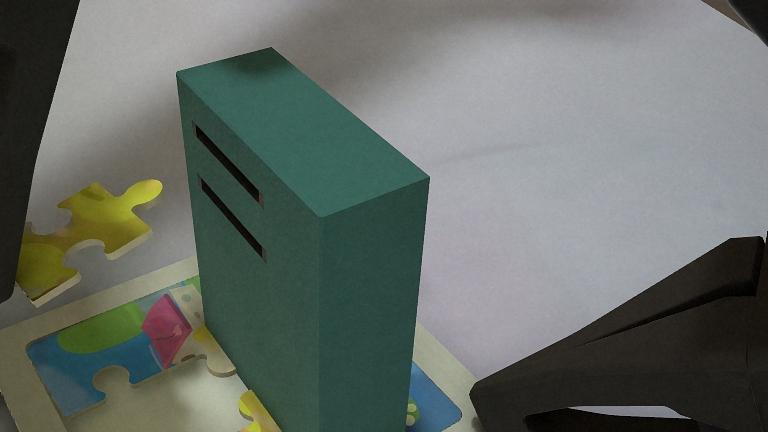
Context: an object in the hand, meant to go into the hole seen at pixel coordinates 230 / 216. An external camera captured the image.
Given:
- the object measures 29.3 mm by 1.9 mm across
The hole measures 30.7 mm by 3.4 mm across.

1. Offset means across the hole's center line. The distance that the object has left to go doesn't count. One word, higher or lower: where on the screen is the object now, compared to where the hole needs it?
higher
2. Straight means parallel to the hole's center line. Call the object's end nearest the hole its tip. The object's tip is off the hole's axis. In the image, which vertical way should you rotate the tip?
Down
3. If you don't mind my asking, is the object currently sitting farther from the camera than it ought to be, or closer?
farther
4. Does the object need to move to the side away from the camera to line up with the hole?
No
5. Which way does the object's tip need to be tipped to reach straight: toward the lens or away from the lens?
Away from the lens, by 2°.
